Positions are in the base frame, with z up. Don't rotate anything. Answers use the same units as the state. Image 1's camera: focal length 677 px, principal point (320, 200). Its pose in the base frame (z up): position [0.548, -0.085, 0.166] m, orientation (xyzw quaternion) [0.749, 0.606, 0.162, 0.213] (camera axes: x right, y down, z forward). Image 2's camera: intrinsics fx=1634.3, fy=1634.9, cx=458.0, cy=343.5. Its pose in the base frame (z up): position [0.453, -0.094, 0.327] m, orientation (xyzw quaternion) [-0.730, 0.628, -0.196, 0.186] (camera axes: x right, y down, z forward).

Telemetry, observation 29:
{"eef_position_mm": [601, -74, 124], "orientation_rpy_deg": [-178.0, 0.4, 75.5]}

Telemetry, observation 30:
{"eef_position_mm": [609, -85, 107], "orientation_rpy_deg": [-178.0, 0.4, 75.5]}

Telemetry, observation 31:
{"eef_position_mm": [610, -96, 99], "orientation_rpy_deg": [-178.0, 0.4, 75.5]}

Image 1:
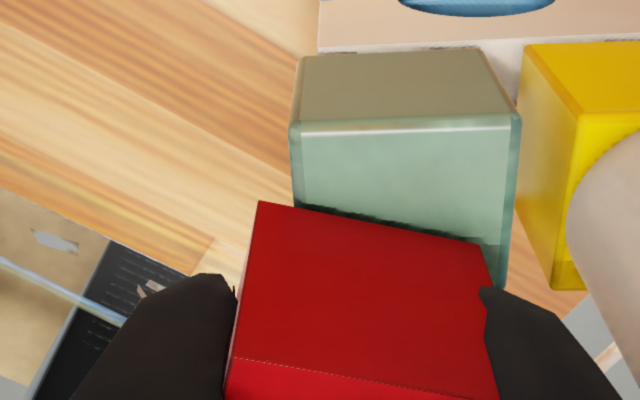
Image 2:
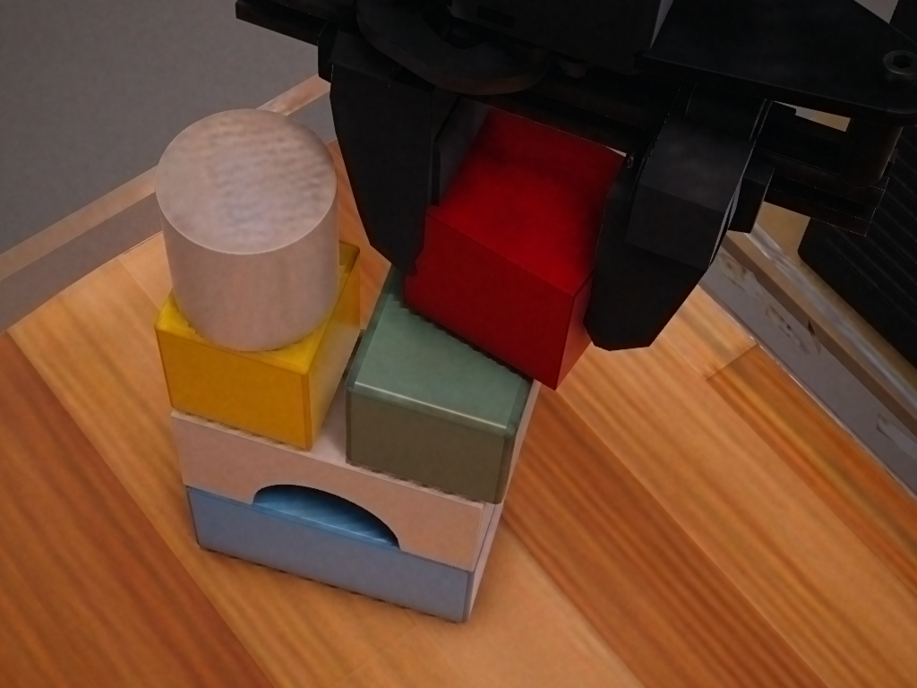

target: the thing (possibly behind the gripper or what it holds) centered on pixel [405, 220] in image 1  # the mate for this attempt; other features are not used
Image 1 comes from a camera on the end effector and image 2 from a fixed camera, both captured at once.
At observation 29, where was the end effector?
[601, -74, 124]

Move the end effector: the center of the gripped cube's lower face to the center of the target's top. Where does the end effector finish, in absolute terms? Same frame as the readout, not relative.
[599, -85, 97]
